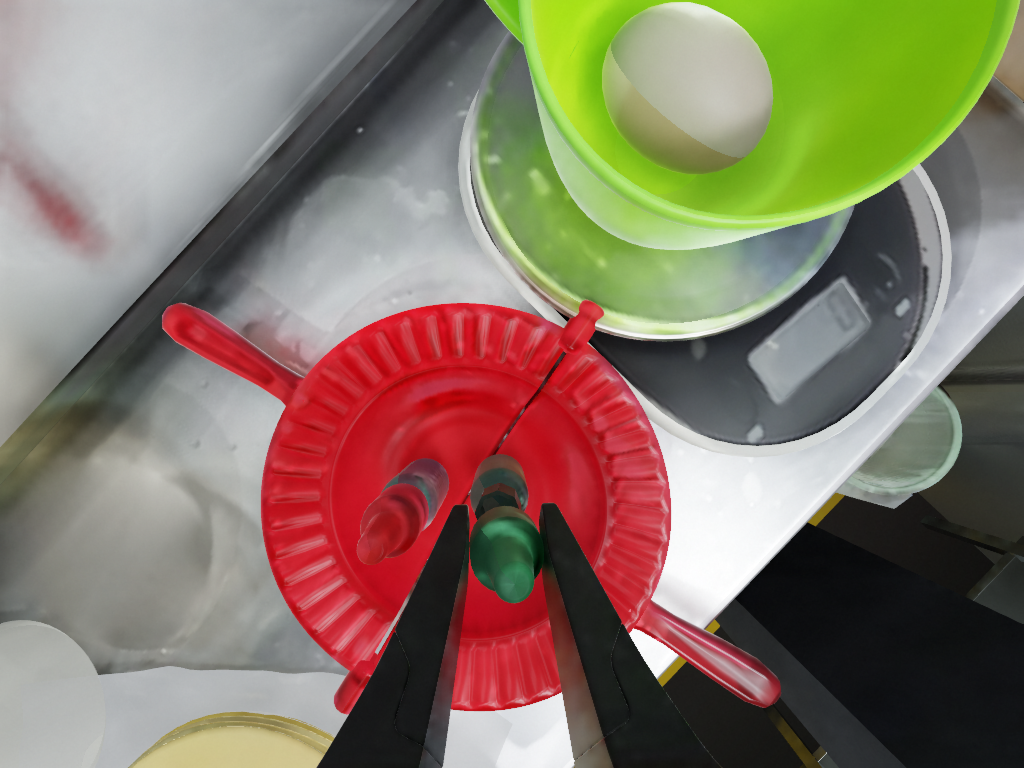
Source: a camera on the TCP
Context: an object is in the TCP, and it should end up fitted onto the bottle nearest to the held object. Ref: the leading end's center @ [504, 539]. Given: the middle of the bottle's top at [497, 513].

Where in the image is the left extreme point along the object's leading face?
[469, 535]

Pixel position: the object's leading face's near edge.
[508, 504]

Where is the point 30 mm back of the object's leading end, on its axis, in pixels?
[507, 581]

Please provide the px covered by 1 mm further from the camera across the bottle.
2.9

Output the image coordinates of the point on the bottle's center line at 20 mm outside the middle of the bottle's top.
[493, 535]

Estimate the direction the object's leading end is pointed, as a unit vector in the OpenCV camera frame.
[-0.05, 0.09, 0.99]

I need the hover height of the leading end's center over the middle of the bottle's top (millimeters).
18.8 mm

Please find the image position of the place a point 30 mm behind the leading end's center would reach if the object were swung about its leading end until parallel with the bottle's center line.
[498, 592]

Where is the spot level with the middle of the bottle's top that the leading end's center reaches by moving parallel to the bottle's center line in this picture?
[506, 518]

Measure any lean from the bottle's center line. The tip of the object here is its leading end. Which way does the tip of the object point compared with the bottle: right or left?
Left

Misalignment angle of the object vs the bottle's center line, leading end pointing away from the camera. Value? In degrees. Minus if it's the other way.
5.3

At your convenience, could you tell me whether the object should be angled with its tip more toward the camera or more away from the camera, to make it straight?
Toward

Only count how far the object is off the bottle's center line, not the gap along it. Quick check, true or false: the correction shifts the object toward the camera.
True
